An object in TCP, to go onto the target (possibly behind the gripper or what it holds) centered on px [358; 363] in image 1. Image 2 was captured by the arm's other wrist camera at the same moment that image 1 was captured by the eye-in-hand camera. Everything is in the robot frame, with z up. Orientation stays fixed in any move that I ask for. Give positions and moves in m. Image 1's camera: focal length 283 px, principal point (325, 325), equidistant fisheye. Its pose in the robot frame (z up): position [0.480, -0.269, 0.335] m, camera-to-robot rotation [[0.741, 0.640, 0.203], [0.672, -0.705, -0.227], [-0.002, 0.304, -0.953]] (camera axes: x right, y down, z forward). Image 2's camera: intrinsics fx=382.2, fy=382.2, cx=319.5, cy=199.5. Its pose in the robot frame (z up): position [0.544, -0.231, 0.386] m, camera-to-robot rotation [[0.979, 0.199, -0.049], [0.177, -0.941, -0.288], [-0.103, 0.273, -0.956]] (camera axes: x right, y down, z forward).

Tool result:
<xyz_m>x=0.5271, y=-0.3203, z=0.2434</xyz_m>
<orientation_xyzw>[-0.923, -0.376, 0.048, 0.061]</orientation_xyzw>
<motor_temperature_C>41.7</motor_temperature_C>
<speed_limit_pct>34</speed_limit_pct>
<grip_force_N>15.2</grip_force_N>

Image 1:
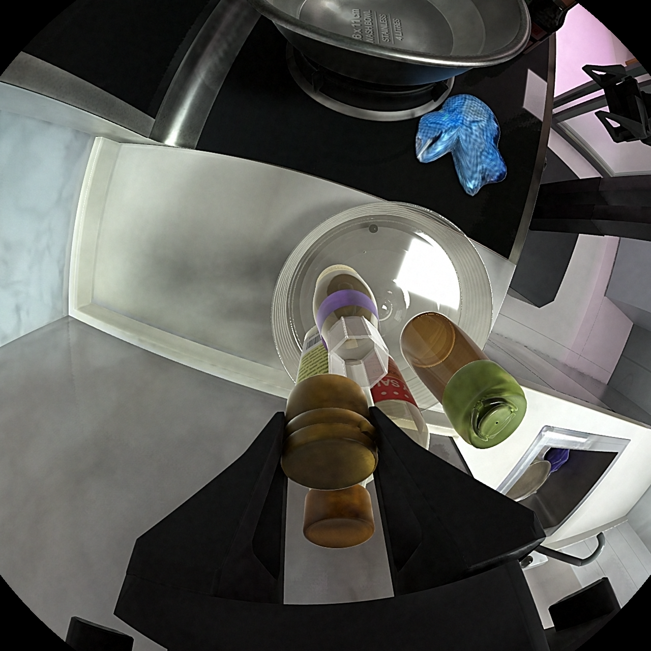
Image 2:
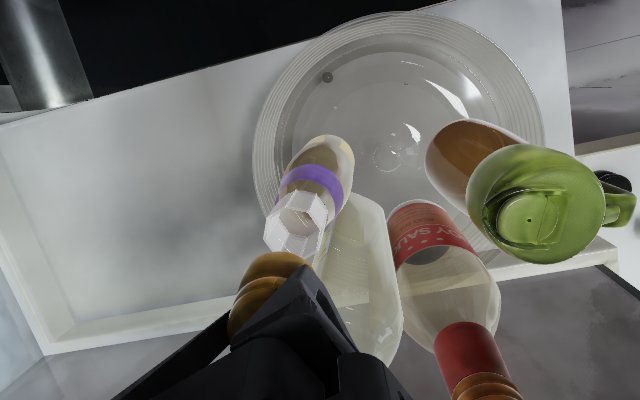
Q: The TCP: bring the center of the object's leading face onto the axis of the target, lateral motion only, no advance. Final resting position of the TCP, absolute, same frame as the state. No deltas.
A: x=0.5277, y=-0.3002, z=0.2434

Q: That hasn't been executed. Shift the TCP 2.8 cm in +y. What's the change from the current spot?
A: x=0.0000, y=0.0280, z=0.0000
